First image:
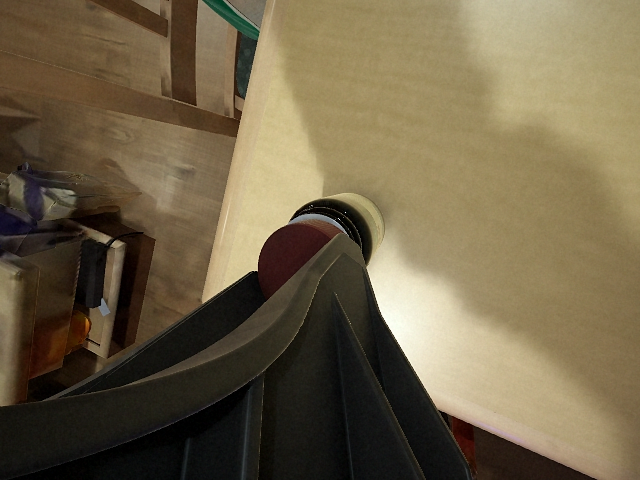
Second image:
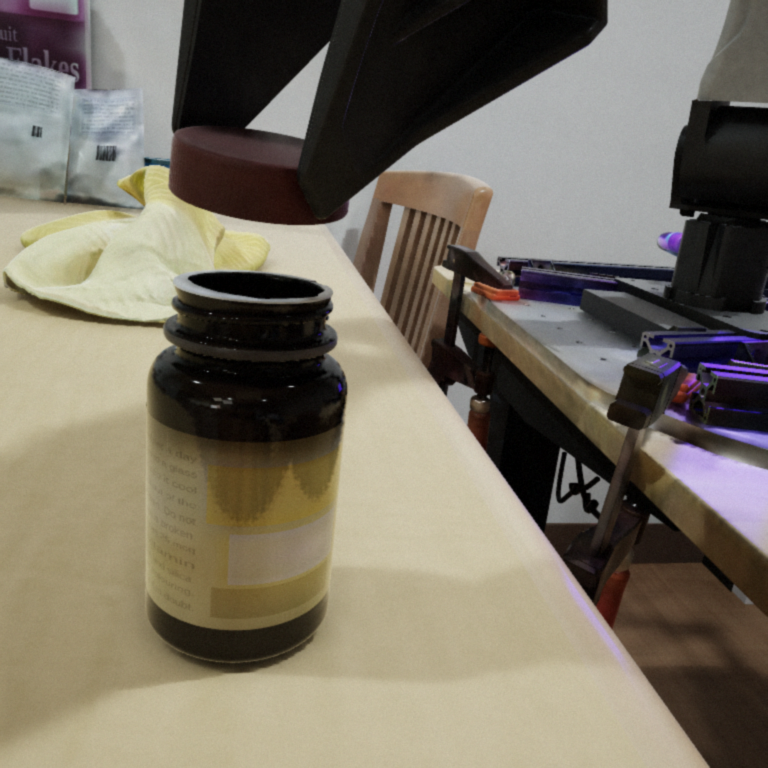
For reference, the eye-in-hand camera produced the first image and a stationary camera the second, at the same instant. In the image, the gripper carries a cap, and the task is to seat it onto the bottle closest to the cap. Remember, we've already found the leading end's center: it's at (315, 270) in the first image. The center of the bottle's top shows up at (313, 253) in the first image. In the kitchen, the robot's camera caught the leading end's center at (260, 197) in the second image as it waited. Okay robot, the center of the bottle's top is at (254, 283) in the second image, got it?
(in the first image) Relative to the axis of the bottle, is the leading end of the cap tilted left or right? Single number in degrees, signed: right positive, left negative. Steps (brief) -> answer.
Leading end at (315, 270)
10 mm back along its center line: (302, 276)
If it were straight, that would be at (307, 276)
The difference has a component of 4.8 px left
At about 2.56 px/mm, that's 4.8 / 2.56 = 1.9 mm
Its rear end leans asin(1.9 / 10) = 11° that way, so its leading end points right
Answer: 11
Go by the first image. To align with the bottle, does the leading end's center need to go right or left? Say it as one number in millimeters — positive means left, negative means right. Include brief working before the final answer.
Leading end at (315, 270), bottle at (313, 253)
Gap along the axis ≈ 18.8 mm
Pushed straight on, it lands at (327, 259)
Its miss has a component of 13.7 px right
Scale that way ≈ 2.14 px/mm
Offset = 13.7 / 2.14 = 6.4 mm
Answer: 6.4
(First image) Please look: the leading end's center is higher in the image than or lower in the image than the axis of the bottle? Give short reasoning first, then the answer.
Leading end at (315, 270), bottle at (313, 253)
Gap along the axis ≈ 18.8 mm
Pushed straight on, it lands at (327, 259)
Its miss has a component of 4.8 px down in the image
Scale that way ≈ 2.16 px/mm
Offset = 4.8 / 2.16 = 2.2 mm
Answer: Lower
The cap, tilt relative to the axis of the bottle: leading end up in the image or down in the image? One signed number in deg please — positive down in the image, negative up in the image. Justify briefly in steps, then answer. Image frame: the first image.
Leading end at (315, 270)
10 mm back along its center line: (302, 276)
If it were straight, that would be at (307, 276)
The difference has a component of 0.1 px up in the image
At about 2.59 px/mm, that's 0.1 / 2.59 = 0.0 mm
Its rear end leans asin(0.0 / 10) = 0° that way
Answer: 0
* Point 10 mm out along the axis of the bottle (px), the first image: (306, 258)
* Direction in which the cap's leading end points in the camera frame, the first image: [0.45, -0.16, 0.88]
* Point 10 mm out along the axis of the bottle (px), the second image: (257, 239)
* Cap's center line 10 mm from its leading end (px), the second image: (264, 153)
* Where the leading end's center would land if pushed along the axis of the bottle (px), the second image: (256, 278)
